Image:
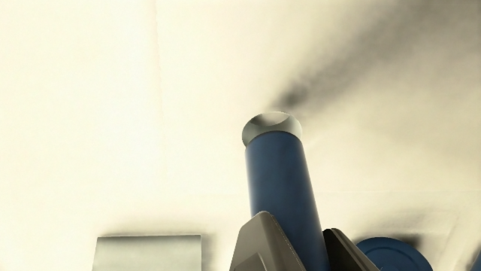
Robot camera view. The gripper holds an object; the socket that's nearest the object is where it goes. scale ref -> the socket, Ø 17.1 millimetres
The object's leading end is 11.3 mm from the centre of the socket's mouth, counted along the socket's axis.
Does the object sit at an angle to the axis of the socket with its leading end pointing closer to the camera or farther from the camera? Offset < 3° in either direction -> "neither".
neither
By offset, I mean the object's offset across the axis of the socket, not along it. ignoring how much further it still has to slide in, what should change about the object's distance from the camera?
make it farther
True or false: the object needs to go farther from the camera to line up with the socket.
True
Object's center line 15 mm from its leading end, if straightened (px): [280, 193]
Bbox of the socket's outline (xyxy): [242, 111, 301, 156]
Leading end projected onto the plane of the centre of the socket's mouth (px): [269, 124]
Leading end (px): [273, 151]
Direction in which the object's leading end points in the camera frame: [-0.06, -0.66, 0.75]
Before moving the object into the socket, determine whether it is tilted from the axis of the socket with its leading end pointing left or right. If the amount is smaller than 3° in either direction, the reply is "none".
none
